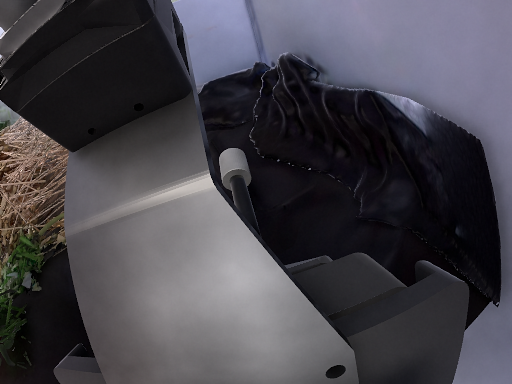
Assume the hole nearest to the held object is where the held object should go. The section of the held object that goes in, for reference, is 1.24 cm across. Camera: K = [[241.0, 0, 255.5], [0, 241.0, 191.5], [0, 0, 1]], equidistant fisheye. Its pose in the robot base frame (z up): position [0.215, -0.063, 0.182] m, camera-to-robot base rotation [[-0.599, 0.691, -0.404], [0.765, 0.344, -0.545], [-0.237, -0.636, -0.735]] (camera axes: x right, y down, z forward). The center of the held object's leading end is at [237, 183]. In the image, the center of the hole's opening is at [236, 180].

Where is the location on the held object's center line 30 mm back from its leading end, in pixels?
[244, 211]
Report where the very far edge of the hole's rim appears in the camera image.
[238, 185]
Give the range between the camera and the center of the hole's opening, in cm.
20.9 cm
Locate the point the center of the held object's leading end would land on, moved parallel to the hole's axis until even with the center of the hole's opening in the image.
[235, 172]
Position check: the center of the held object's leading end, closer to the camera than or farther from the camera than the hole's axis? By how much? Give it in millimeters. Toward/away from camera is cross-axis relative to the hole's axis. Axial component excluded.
closer, 9.2 mm
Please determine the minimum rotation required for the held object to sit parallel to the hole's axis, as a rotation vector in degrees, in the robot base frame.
[0, 0, -1]
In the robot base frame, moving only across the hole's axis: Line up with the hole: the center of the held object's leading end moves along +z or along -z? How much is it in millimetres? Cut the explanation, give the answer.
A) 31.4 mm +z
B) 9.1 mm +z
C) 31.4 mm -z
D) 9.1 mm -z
D
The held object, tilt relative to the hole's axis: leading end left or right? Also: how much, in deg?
left, 1.1°
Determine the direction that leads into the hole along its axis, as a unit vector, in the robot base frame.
[-0.64, -0.77, 0.00]
